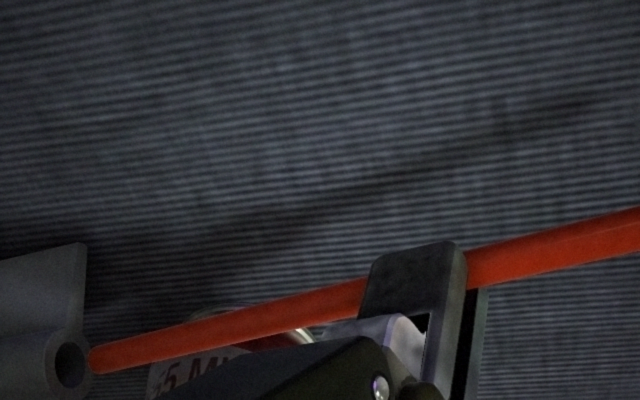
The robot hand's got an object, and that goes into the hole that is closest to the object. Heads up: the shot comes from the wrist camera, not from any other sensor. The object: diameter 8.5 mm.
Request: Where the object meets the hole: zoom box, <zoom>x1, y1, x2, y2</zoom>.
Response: <zoom>30, 250, 180, 400</zoom>
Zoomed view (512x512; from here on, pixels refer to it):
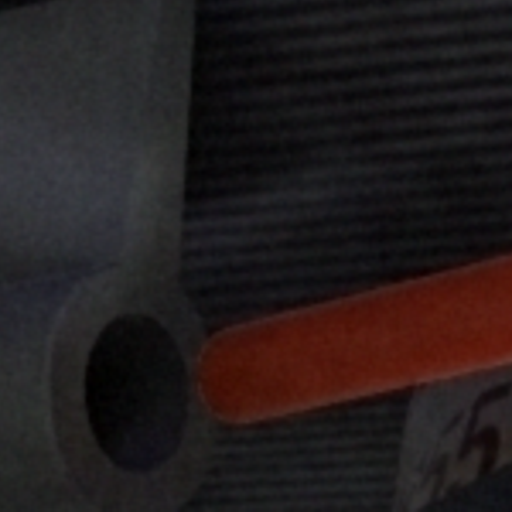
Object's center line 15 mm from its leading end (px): (353,346)
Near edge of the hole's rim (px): (85,402)
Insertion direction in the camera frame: [-0.93, 0.22, 0.29]
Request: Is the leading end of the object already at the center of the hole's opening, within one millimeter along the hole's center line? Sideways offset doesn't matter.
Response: No
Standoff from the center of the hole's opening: 8.5 mm
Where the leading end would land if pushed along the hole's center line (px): (154,390)
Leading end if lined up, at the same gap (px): (218,378)
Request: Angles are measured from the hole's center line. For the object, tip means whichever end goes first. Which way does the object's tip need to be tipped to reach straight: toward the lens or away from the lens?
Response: Toward the lens, by 12.9°.
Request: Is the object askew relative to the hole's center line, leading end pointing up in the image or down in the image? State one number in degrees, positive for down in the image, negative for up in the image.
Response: 2.5
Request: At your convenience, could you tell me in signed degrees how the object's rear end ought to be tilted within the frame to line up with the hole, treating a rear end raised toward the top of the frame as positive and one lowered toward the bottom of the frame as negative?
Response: -2.5°
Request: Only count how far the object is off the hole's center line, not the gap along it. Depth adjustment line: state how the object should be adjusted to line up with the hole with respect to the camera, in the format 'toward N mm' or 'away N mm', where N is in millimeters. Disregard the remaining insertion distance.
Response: toward 2.2 mm
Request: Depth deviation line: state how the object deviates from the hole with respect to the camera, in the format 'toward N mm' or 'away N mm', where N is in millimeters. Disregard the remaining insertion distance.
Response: away 2.2 mm
